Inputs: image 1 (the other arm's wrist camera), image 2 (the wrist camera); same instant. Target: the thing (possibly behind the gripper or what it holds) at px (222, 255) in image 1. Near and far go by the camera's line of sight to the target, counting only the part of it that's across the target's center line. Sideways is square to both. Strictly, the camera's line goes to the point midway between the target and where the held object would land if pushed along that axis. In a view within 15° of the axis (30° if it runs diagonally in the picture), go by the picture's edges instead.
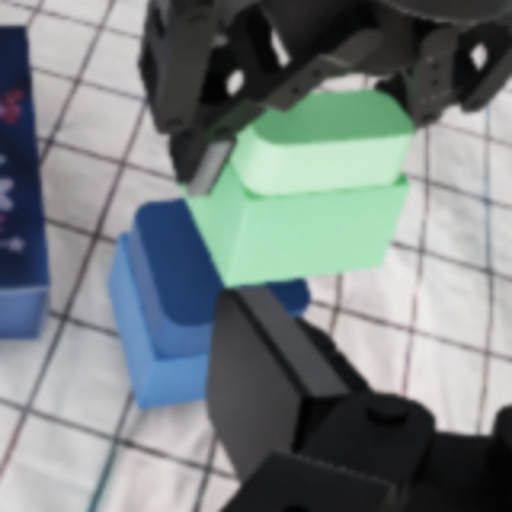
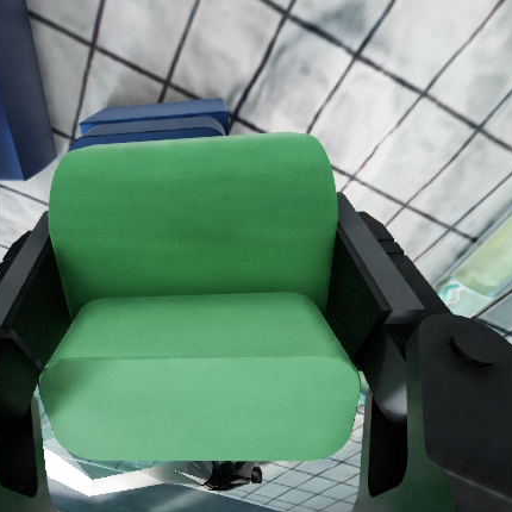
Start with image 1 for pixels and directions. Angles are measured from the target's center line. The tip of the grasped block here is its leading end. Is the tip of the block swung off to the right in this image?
Yes.
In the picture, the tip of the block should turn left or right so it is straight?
left
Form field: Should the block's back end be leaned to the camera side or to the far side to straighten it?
The back end should be leaned 10° to the camera side.
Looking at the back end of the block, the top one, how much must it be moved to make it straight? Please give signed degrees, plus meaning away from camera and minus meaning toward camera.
-10°
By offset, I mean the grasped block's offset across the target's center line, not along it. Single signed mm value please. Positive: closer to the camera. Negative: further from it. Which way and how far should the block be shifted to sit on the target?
8.7
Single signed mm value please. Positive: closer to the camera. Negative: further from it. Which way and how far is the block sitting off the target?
-8.7
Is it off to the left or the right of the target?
right
